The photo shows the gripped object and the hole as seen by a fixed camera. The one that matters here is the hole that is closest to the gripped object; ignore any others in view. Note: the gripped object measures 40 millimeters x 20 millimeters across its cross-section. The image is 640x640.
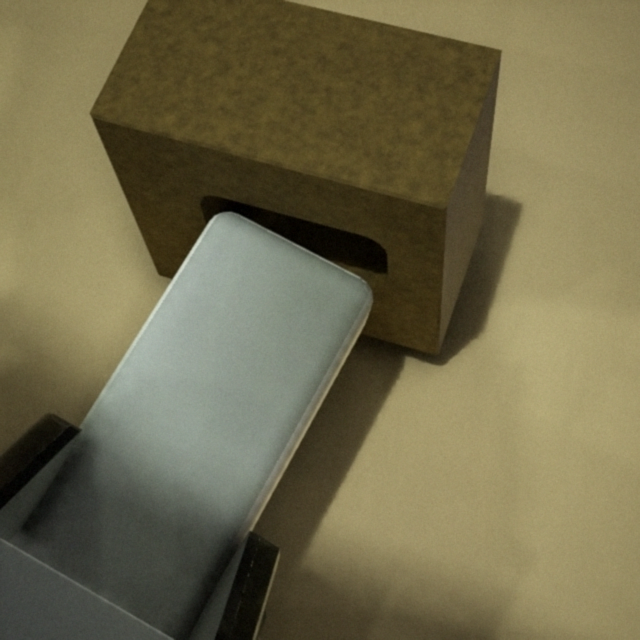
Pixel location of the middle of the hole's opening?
(294, 242)
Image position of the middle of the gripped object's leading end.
(297, 257)
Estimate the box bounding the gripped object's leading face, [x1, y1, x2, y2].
[224, 206, 375, 305]
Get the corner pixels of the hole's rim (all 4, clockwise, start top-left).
(195, 190), (386, 242), (388, 292), (212, 243)
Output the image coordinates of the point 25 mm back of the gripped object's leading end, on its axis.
(243, 350)
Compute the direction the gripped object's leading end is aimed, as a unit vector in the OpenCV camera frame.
[0.46, -0.81, 0.35]
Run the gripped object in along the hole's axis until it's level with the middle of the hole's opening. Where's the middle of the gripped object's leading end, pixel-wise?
(301, 247)
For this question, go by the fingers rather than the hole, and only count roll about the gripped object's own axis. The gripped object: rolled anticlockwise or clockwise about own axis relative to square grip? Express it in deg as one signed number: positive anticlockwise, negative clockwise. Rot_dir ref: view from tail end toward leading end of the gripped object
+9
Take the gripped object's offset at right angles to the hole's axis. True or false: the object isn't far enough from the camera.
False
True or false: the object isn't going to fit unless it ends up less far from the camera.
True
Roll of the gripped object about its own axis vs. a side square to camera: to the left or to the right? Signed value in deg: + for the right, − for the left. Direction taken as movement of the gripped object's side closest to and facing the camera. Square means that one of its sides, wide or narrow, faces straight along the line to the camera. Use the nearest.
-8
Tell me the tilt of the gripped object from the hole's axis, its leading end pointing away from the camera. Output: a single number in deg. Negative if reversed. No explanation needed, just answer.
-2
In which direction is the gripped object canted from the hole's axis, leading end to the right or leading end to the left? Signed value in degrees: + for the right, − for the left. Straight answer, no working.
+8
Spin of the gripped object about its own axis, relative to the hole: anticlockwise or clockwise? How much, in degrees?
Clockwise, 11°
